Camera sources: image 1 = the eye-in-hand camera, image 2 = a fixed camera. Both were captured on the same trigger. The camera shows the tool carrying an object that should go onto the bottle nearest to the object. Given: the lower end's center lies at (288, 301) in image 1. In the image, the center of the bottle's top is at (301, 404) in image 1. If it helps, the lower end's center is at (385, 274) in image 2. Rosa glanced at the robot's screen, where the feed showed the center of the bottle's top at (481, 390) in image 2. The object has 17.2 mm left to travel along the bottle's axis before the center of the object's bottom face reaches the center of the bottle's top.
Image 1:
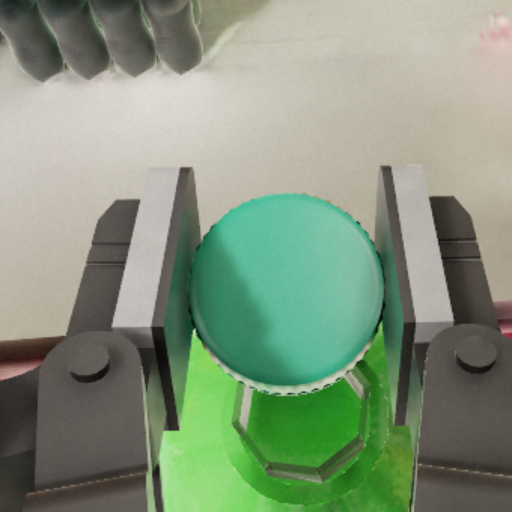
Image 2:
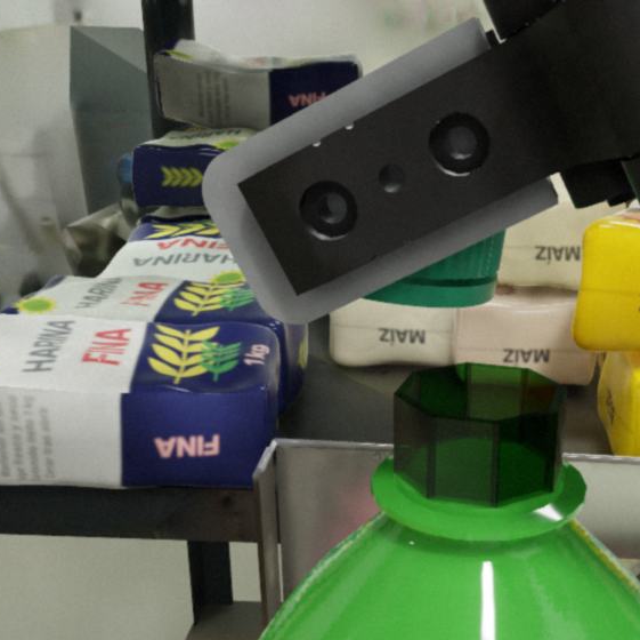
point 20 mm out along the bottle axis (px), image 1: (296, 381)
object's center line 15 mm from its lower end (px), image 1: (287, 287)
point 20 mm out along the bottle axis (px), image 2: (486, 257)
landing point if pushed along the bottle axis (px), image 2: (385, 388)
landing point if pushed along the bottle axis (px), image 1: (293, 328)
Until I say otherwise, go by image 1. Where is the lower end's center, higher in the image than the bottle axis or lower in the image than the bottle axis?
higher
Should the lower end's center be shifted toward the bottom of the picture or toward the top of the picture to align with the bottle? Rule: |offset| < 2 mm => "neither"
down
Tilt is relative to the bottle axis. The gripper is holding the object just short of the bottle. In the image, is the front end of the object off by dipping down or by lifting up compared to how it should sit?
up
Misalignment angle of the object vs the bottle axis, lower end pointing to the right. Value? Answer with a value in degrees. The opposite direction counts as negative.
-2
